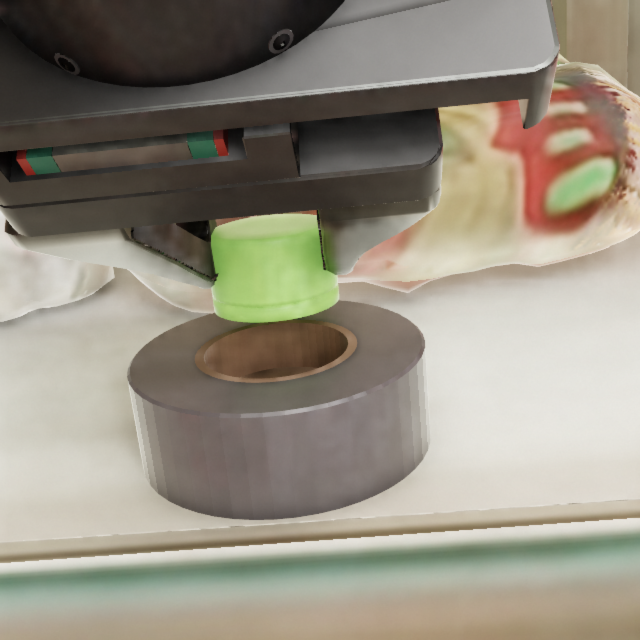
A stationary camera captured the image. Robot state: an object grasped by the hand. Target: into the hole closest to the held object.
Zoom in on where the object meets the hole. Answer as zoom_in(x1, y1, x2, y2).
zoom_in(150, 210, 400, 460)
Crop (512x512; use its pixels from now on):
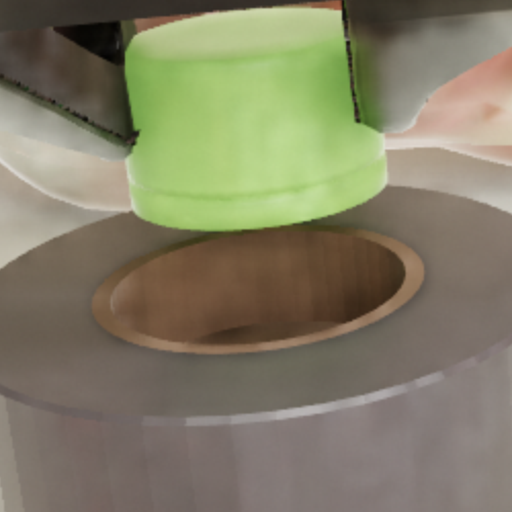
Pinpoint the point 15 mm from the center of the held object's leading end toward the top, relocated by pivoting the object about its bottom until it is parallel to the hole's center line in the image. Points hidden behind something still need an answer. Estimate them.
(245, 68)
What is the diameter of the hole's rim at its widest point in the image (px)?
297 px
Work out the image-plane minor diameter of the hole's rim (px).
110 px
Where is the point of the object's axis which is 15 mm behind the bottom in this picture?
(245, 66)
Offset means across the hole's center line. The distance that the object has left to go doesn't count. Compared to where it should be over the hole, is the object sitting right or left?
right
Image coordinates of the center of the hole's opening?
(258, 284)
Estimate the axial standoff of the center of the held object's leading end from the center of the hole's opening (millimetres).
4.7 mm
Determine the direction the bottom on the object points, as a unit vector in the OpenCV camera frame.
[0.10, 0.95, 0.30]
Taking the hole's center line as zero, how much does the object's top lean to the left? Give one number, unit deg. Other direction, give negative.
0
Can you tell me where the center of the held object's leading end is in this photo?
(260, 193)
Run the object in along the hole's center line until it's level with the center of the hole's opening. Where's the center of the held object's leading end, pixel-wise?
(264, 231)
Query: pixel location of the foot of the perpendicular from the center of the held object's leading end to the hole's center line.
(253, 243)
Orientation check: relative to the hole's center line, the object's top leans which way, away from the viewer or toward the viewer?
Away
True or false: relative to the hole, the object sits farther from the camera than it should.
True
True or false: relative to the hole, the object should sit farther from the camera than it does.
False
